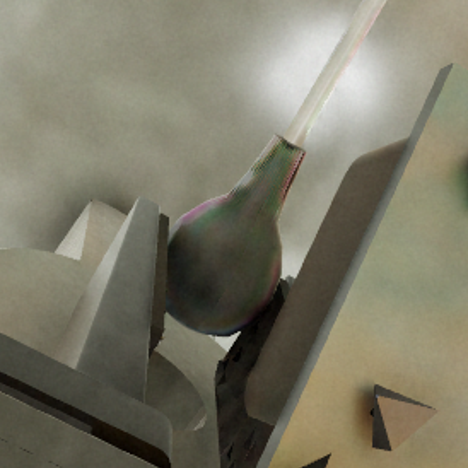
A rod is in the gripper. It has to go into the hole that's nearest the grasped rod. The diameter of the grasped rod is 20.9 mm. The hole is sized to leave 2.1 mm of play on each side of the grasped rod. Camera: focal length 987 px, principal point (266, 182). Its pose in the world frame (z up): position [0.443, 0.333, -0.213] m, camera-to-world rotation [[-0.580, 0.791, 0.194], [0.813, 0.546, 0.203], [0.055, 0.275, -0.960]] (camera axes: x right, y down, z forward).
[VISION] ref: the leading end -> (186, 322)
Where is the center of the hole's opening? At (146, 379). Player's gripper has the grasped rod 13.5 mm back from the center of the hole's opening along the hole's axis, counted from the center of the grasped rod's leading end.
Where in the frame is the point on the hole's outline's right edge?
(205, 422)
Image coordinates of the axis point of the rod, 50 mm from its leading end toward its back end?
(336, 65)
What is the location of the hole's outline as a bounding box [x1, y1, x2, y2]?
[84, 331, 206, 430]
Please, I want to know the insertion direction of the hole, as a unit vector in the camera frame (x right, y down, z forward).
[-0.58, 0.79, 0.19]
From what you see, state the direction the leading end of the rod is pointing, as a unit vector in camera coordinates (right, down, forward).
[-0.50, 0.85, 0.15]
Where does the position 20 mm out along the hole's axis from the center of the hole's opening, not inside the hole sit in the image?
(212, 291)
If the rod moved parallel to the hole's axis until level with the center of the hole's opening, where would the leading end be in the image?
(142, 381)
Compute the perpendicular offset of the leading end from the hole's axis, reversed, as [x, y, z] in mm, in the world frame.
[0.0, 0.7, -1.6]
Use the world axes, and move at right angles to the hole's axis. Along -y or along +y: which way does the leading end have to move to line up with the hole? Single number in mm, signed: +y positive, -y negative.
0.7
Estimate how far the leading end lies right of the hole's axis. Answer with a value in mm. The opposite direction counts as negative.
-0.4
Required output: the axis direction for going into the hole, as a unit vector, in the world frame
[1.00, 0.00, 0.00]
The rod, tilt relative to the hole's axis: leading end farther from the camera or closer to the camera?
closer
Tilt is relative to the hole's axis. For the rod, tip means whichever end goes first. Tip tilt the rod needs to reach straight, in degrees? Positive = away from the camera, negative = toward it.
+2°
